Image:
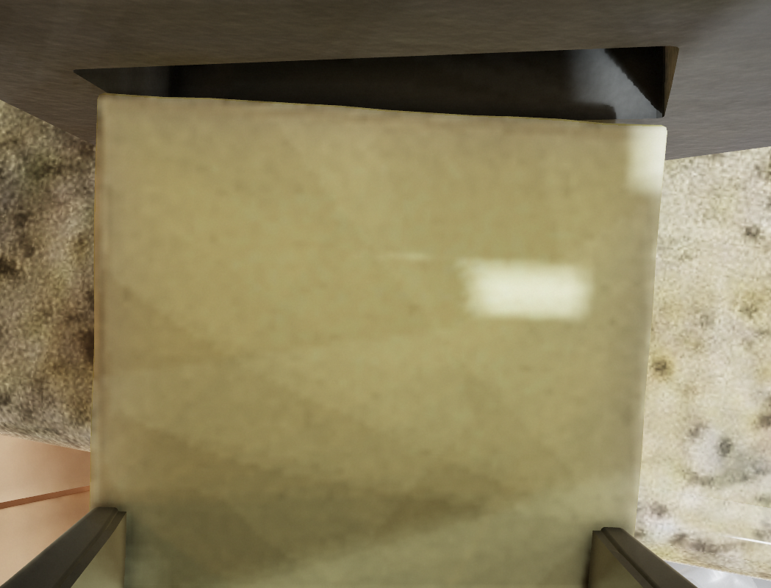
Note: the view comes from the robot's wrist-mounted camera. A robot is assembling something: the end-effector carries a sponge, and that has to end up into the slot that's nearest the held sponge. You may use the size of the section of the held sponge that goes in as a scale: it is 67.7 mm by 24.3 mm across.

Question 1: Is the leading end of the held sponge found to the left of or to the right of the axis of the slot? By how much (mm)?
right, 0.3 mm
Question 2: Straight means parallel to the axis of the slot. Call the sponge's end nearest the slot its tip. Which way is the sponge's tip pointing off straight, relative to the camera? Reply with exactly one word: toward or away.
toward
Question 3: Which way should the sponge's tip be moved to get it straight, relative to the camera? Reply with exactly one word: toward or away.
away
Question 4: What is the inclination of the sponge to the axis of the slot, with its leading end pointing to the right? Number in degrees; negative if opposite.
1
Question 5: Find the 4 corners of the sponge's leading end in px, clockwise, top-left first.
(95, 89), (671, 124), (610, 136), (134, 107)
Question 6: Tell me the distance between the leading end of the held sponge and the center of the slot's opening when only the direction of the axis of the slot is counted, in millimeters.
2.8 mm
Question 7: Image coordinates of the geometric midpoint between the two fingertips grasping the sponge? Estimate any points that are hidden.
(347, 511)
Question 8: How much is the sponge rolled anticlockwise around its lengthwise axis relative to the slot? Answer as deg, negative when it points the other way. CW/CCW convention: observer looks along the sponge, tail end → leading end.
-17
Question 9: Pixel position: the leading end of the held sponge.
(381, 115)
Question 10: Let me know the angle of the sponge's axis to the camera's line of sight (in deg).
85 deg
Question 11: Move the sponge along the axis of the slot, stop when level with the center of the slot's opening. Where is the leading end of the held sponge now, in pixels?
(382, 94)
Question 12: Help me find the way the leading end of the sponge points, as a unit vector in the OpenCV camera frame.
[0.06, -0.99, -0.10]
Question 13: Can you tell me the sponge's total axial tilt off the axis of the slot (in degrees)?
11 deg
